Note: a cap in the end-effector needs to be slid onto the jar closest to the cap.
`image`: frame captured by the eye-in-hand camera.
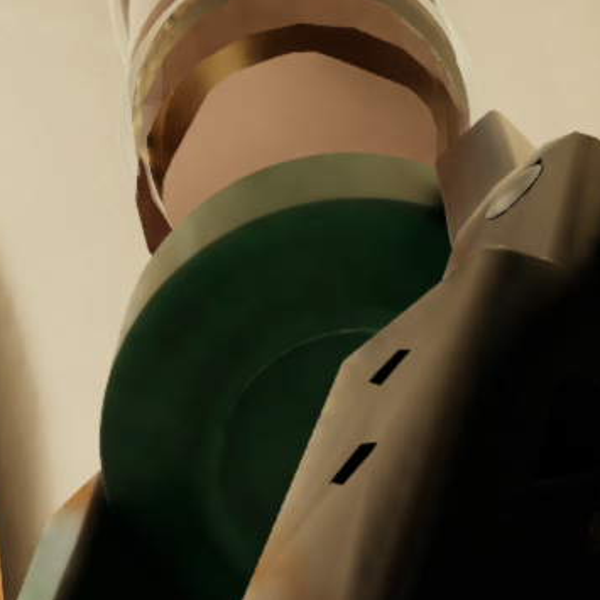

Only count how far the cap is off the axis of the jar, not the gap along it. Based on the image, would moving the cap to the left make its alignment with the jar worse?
No

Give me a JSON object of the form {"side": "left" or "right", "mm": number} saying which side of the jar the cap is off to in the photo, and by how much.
{"side": "right", "mm": 1}

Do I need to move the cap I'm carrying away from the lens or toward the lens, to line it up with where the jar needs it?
I need to move it toward the lens.

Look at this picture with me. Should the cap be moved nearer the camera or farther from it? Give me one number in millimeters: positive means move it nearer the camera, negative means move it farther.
+5 mm

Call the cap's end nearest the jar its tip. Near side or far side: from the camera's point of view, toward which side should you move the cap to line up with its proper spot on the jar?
Near side

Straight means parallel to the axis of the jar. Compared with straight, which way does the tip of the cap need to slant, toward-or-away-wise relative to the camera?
Toward the camera
